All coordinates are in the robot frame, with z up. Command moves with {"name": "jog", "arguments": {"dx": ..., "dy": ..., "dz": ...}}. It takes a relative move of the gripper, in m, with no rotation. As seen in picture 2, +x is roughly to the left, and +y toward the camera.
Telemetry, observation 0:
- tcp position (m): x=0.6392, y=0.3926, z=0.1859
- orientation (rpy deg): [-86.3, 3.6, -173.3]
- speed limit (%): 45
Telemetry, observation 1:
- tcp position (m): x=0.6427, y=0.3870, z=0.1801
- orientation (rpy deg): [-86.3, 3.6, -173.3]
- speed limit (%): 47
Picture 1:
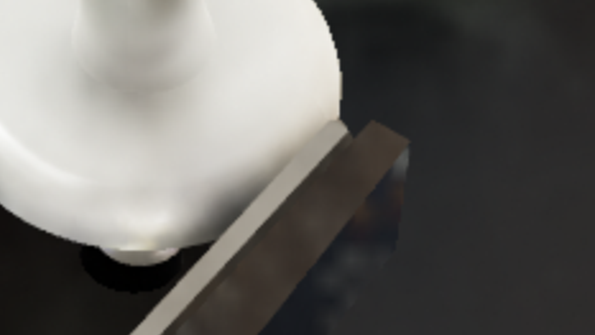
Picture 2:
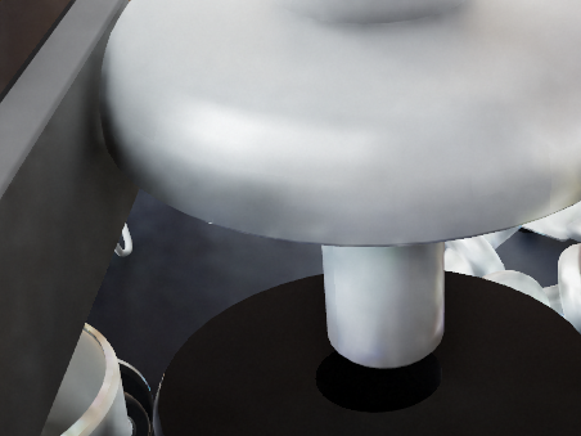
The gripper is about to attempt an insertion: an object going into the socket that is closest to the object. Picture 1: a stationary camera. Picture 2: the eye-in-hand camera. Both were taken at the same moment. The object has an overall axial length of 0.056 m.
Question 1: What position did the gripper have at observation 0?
x=0.6392, y=0.3926, z=0.1859

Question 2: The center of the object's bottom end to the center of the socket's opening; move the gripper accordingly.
{"name": "jog", "arguments": {"dx": 0.0006, "dy": 0.0002, "dz": -0.0033}}

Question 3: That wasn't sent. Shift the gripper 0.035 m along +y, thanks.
{"name": "jog", "arguments": {"dx": 0.0000, "dy": 0.0350, "dz": 0.0000}}
